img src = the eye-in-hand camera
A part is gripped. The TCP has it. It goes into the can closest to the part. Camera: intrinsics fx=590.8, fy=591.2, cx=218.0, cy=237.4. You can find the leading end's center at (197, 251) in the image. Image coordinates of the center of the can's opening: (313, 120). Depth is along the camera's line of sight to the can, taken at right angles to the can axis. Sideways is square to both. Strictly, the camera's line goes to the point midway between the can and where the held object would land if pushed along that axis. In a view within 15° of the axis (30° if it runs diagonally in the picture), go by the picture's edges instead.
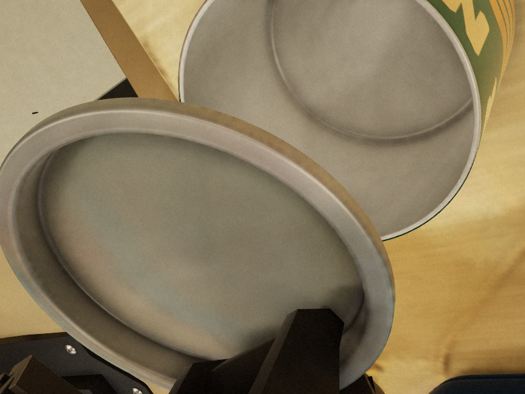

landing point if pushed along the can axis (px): (285, 139)
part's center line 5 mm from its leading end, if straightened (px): (182, 269)
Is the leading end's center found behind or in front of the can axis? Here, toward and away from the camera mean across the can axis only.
behind
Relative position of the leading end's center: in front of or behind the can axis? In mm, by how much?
behind, 8.1 mm
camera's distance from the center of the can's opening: 12.6 cm
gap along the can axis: 39.9 mm
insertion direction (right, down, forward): [0.46, -0.59, 0.66]
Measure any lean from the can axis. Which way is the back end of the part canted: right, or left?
It's canted right.
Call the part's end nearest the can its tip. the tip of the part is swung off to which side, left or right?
left
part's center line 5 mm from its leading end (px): (187, 272)
